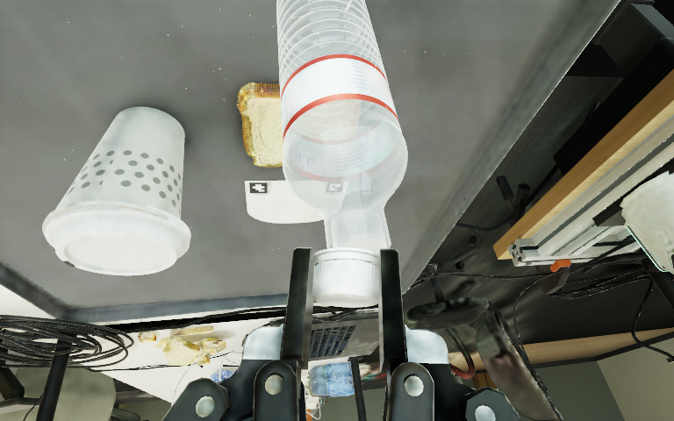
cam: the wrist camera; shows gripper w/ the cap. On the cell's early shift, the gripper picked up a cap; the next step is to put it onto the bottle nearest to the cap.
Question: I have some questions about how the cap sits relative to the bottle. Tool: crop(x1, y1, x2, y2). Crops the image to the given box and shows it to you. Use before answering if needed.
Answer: crop(280, 160, 460, 340)
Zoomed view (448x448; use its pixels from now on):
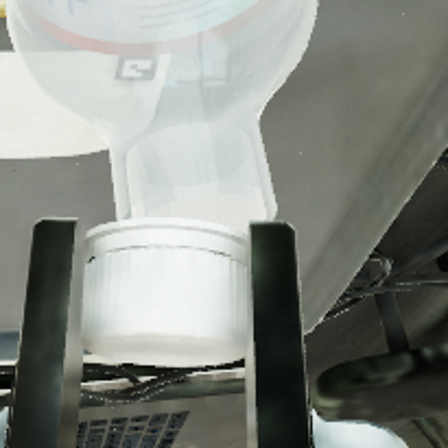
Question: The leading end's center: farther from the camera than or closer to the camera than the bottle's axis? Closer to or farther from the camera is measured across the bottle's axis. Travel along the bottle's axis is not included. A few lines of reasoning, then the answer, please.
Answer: Leading end at (169, 244), bottle at (201, 226)
Gap along the axis ≈ 6.7 mm
Pushed straight on, it lands at (163, 205)
Its miss has a component of 26.0 px closer to the camera
Scale that way ≈ 2.75 px/mm
Offset = 26.0 / 2.75 = 9.5 mm
Final answer: Closer
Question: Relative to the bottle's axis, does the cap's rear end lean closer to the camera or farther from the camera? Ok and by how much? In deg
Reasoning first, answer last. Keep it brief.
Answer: Leading end at (169, 244)
10 mm back along its center line: (166, 308)
If it were straight, that would be at (178, 305)
The difference has a component of 2.7 px farther from the camera
At about 2.46 px/mm, that's 2.7 / 2.46 = 1.1 mm
Its rear end leans asin(1.1 / 10) = 6° that way, so its leading end points closer to the camera
Final answer: 6° farther
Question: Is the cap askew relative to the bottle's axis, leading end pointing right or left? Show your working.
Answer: Leading end at (169, 244)
10 mm back along its center line: (166, 308)
If it were straight, that would be at (178, 305)
The difference has a component of 12.3 px left
At about 6.74 px/mm, that's 12.3 / 6.74 = 1.8 mm
Its rear end leans asin(1.8 / 10) = 10° that way, so its leading end points right
Final answer: Right
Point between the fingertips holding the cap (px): (166, 247)
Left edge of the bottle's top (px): (135, 236)
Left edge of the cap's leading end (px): (81, 242)
